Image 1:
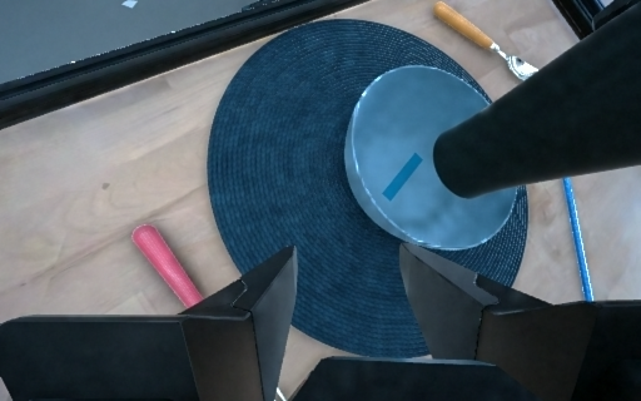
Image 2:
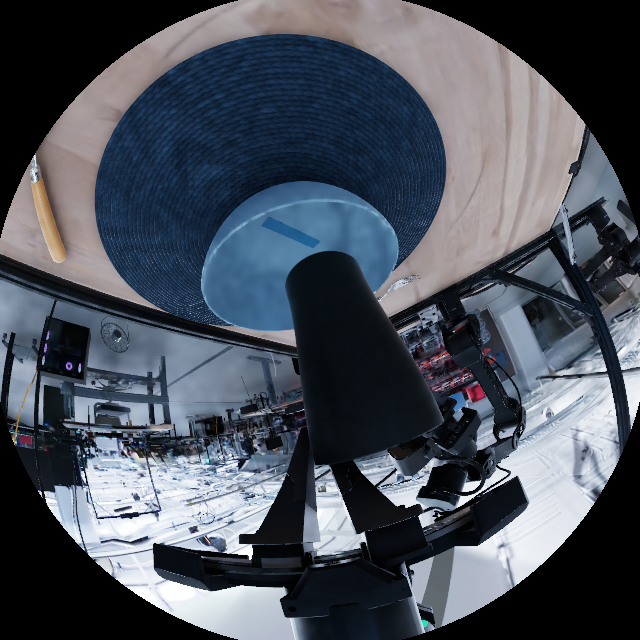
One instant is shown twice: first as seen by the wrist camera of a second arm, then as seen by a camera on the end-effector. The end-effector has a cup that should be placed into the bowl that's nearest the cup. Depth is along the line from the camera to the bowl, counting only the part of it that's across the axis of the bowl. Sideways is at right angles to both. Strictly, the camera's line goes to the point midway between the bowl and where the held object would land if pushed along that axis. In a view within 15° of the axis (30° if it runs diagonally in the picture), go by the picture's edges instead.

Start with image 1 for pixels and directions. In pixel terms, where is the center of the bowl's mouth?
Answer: (441, 151)
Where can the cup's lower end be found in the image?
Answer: (458, 164)
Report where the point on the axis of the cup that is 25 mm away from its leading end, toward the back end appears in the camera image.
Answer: (485, 153)
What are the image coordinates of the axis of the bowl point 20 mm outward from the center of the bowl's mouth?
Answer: (458, 141)
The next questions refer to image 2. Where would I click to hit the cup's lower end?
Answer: (322, 278)
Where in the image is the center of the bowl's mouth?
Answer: (305, 285)
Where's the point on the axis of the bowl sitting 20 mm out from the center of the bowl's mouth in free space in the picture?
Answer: (311, 305)
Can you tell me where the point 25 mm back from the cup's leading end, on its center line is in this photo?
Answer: (331, 303)
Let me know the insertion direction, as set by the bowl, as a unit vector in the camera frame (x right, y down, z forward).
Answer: [-0.27, -0.87, 0.41]
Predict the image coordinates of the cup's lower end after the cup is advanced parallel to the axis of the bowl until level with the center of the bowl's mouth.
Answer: (321, 274)
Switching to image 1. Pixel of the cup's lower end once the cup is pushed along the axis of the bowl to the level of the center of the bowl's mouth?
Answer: (454, 166)
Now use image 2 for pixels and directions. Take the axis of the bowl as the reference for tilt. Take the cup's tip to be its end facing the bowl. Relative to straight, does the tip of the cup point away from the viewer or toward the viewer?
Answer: away
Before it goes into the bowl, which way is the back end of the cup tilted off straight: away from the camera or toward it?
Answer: The back end is tilted 7.2° toward the camera.
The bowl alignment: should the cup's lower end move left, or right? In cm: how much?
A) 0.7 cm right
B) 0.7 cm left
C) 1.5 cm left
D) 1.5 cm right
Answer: C
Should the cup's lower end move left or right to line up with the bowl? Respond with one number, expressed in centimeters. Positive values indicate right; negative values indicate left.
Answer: -1.5
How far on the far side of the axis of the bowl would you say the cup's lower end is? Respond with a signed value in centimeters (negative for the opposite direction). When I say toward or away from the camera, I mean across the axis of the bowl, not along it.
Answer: -0.9
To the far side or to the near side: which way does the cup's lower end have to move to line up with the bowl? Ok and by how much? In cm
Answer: 0.9 cm to the far side
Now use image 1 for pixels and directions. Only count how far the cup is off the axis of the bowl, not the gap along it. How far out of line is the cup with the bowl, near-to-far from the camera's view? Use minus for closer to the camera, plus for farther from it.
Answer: +4 mm
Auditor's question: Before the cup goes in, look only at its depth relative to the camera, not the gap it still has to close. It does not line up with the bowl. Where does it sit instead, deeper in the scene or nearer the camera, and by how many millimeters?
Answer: Deeper in the scene, 4 mm
